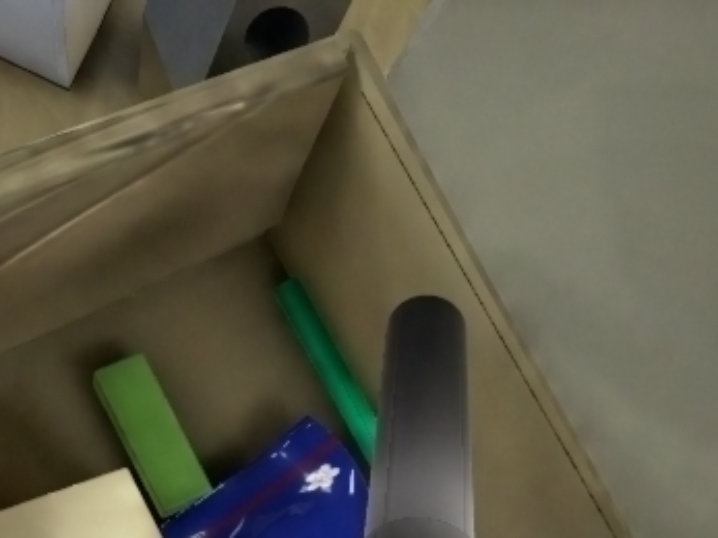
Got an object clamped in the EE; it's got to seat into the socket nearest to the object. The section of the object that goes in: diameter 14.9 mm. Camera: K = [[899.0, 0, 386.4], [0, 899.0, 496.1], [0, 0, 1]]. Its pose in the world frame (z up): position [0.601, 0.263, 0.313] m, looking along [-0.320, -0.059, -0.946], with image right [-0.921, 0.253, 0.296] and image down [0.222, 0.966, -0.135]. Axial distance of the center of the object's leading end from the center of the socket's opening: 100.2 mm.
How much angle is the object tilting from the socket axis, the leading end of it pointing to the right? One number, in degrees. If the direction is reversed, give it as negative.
13
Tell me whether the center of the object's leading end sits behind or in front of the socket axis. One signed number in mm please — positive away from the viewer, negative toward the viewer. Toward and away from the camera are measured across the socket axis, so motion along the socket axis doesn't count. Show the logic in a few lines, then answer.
Leading end at (426, 329), socket at (277, 39)
Gap along the axis ≈ 100.2 mm
Pushed straight in, it lands at (269, 5)
Its miss has a component of 32.8 px toward the viewer
Scale that way ≈ 3.77 px/mm
Offset = 32.8 / 3.77 = 8.7 mm
Answer: -8.7
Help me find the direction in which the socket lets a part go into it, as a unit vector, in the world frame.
[0.00, -0.92, -0.39]
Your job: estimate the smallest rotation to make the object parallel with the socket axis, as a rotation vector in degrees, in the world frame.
[-20, -10, 24]
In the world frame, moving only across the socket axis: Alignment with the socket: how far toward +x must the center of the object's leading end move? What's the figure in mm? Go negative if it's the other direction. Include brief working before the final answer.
Move to the right ≈ -1.8 mm, along [-0.88, -0.18, 0.43]
Move away from the viewer ≈ 8.7 mm, along [-0.47, 0.34, -0.81]
x: -1.8 × -0.88 + 8.7 × -0.47 = -2.5 mm
Answer: -2.5
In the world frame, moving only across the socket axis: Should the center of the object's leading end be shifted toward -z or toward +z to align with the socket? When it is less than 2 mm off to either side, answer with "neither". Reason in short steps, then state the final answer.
Move to the right ≈ -1.8 mm, along [-0.88, -0.18, 0.43]
Move away from the viewer ≈ 8.7 mm, along [-0.47, 0.34, -0.81]
z: -1.8 × 0.43 + 8.7 × -0.81 = -7.8 mm
Answer: -z
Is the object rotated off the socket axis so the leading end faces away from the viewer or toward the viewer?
Away
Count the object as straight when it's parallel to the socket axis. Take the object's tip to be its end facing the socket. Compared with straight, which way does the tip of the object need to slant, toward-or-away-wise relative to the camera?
Toward the camera
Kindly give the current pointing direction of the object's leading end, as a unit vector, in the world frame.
[-0.43, -0.64, -0.63]
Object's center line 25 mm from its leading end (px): (424, 402)
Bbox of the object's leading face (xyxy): [386, 293, 466, 364]
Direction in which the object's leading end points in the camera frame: [0.05, -0.63, 0.78]
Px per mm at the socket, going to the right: 4.1
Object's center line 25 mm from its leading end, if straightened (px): (478, 437)
